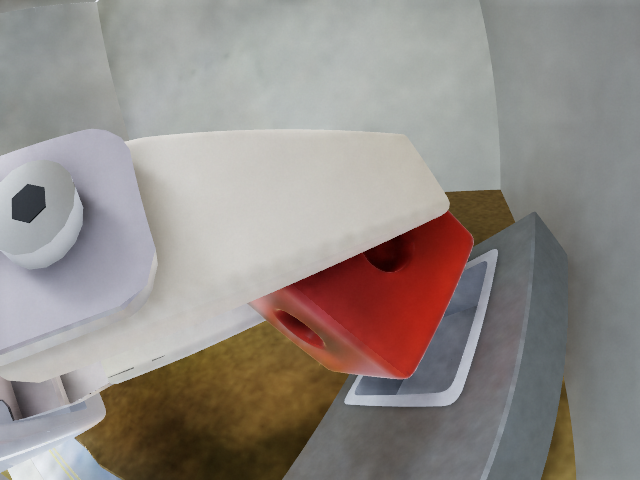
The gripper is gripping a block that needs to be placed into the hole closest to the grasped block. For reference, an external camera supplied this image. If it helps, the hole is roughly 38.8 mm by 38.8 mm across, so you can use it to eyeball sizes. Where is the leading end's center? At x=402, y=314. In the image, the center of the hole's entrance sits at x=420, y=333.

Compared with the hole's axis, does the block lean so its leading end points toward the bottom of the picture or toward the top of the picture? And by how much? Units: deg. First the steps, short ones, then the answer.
Leading end at x=402, y=314
10 mm back along its center line: x=370, y=287
If it were straight, that would be at x=370, y=287
The difference has a component of 0.3 px toward the top of the picture
At about 4.59 px/mm, that's 0.3 / 4.59 = 0.1 mm
Its back end leans asin(0.1 / 10) = 1° that way, so its leading end points toward the bottom of the picture
So: 1 deg down

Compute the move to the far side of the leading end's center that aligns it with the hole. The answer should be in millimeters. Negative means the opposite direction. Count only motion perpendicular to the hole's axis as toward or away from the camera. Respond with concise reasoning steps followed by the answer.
Leading end at x=402, y=314, hole at x=420, y=333
Gap along the axis ≈ 12.5 mm
Pushed straight in, it lands at x=437, y=344
Its miss has a component of 21.0 px to the near side
Scale that way ≈ 1.87 px/mm
Offset = 21.0 / 1.87 = 11.2 mm
So: 11.2

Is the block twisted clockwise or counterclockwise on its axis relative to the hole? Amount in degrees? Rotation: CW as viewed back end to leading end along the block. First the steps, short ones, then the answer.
Across its leading end, its midline runs from x=364, y=378 to x=431, y=261
Matched to the hole, that would run from x=369, y=378 to x=425, y=263
So it's rolled about 8° clockwise
So: 8 deg clockwise

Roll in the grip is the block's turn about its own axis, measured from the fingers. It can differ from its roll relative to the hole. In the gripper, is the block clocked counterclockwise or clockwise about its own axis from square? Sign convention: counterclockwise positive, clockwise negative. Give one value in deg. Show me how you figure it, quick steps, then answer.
Across its leading end, its midline runs from x=364, y=378 to x=431, y=261
Square in the fingers, that would run from x=369, y=378 to x=425, y=263
So it's rolled about 8° clockwise
So: -8
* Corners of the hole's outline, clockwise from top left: x=402, y=299, x=488, y=258, x=449, y=391, x=351, y=395
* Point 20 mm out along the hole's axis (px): x=367, y=288
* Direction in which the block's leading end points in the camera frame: [0.75, 0.66, 0.05]
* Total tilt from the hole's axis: 0 deg
